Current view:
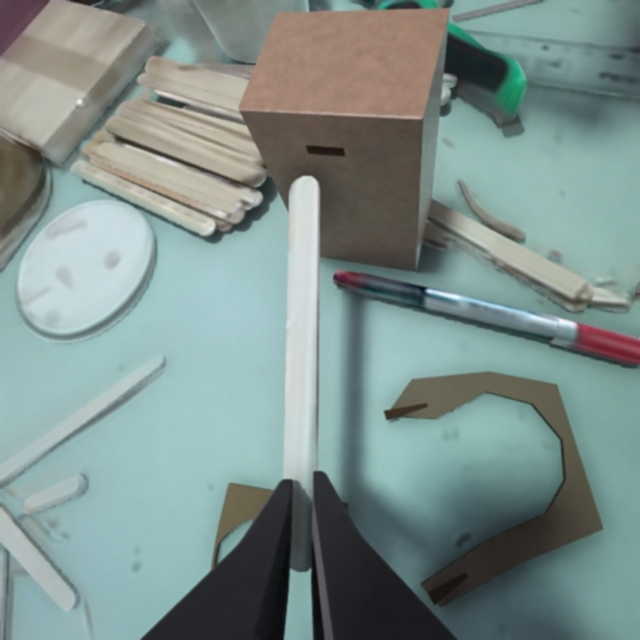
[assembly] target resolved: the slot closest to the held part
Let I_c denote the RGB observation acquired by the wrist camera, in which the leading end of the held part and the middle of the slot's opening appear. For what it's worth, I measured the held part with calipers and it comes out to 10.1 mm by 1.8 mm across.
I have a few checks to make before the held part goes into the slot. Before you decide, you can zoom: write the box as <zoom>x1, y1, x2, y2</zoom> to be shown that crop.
<zoom>230, 120, 390, 280</zoom>
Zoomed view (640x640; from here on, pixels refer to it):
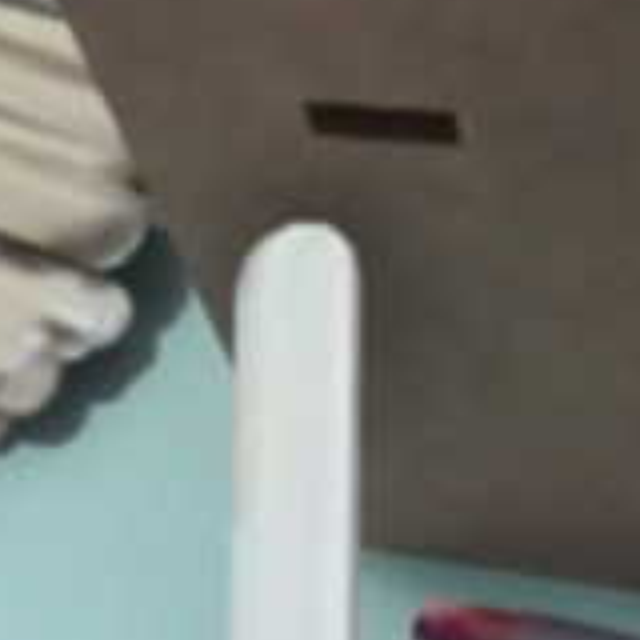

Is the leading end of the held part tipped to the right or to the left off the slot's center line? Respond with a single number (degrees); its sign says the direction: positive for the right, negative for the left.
-16

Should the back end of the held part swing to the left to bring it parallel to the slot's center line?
Yes

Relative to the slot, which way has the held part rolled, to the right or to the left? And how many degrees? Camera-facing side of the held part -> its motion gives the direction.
11° left

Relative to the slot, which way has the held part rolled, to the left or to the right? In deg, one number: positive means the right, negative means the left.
-11

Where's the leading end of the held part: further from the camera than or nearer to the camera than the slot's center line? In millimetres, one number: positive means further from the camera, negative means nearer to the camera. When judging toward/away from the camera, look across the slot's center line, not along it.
8.4

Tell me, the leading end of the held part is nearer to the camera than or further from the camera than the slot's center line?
Further

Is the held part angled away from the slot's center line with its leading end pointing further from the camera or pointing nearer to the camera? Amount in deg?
3° nearer

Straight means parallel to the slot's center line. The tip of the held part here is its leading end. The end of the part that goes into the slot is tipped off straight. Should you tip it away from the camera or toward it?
away

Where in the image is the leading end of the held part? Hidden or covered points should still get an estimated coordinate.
(297, 229)

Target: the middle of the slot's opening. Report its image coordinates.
(382, 124)

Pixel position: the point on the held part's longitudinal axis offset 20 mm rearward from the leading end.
(294, 470)

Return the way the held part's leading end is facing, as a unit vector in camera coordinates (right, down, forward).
[0.01, -0.98, 0.18]

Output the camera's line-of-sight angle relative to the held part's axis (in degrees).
60

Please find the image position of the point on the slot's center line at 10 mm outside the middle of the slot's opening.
(346, 235)

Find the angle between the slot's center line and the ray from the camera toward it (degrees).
52

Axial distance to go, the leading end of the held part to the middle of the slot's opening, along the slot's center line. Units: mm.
5.3 mm

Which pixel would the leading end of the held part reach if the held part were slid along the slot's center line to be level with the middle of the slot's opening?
(315, 173)
